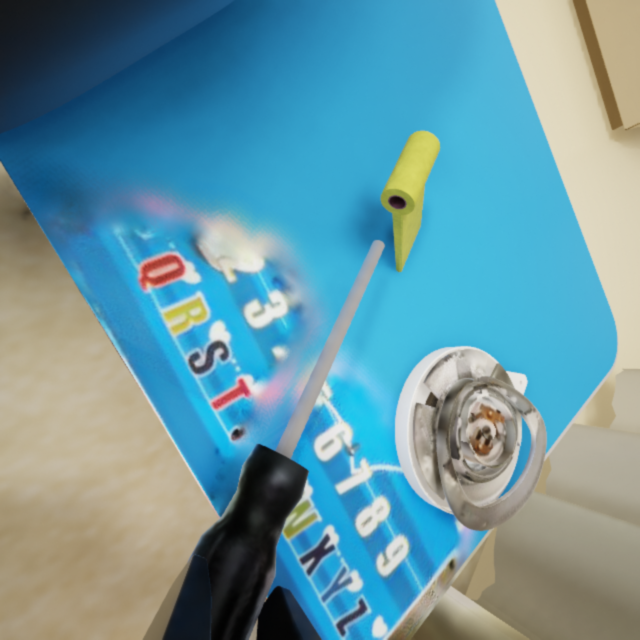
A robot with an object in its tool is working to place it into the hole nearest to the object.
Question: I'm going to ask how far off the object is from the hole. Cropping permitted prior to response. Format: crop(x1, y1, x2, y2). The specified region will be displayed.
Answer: crop(330, 190, 460, 320)
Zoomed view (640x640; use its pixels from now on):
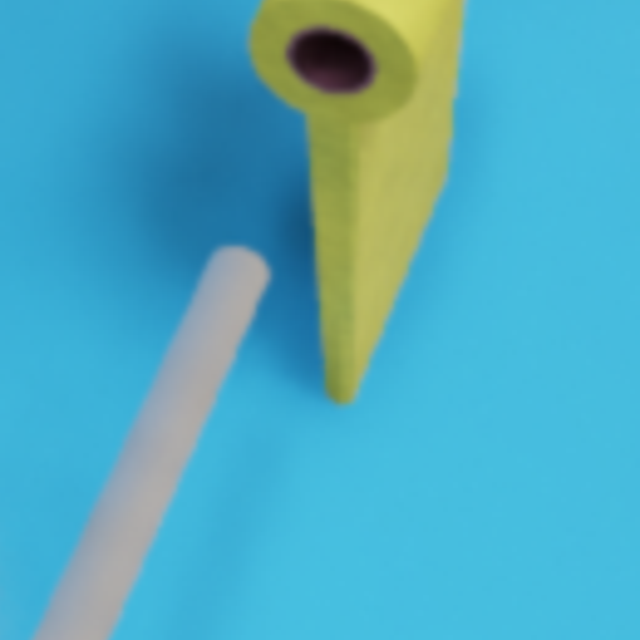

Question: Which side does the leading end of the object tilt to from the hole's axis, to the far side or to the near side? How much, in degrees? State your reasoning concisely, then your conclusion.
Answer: If it were straight, the object would be seen about 57° from end-on
It's seen about 47° from end-on
Its rear end leans 57 - 47 = 10° to the near side, so its leading end points to the far side
Answer: far side, 10°

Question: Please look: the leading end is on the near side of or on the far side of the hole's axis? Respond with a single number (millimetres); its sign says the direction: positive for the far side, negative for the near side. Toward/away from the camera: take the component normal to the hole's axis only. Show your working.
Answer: Leading end at (240, 266), hole at (331, 61)
Gap along the axis ≈ 22.3 mm
Pushed straight in, it lands at (318, 96)
Its miss has a component of 37.1 px to the far side
Scale that way ≈ 6.75 px/mm
Offset = 37.1 / 6.75 = 5.5 mm
Answer: +5.5

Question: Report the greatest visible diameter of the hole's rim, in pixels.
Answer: 80 px

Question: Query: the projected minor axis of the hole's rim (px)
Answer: 55 px

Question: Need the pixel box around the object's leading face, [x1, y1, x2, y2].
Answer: [211, 243, 270, 288]

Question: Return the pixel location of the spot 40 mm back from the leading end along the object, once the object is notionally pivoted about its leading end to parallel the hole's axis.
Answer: (83, 610)
